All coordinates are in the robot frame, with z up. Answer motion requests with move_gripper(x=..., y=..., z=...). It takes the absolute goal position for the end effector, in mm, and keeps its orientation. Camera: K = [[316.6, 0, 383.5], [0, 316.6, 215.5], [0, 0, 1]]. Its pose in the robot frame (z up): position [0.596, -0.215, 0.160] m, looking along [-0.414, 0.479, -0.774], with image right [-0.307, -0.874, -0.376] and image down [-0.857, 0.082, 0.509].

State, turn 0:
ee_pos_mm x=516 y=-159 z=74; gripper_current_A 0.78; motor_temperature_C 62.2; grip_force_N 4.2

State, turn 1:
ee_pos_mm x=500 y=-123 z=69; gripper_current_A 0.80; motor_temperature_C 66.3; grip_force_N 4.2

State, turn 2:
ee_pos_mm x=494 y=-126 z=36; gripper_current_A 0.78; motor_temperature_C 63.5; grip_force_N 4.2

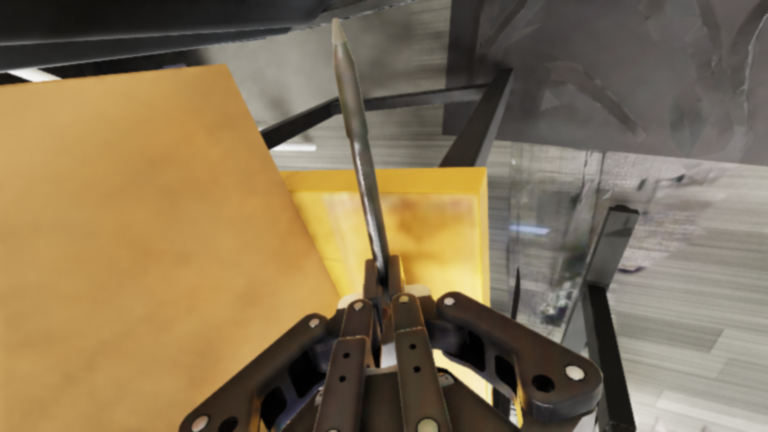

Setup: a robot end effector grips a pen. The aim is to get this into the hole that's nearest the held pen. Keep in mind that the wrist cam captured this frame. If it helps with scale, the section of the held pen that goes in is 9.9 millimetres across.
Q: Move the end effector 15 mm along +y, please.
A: move_gripper(x=494, y=-111, z=36)
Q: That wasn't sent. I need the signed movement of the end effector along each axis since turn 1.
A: x=-6 y=-3 z=-33
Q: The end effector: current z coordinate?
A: 36
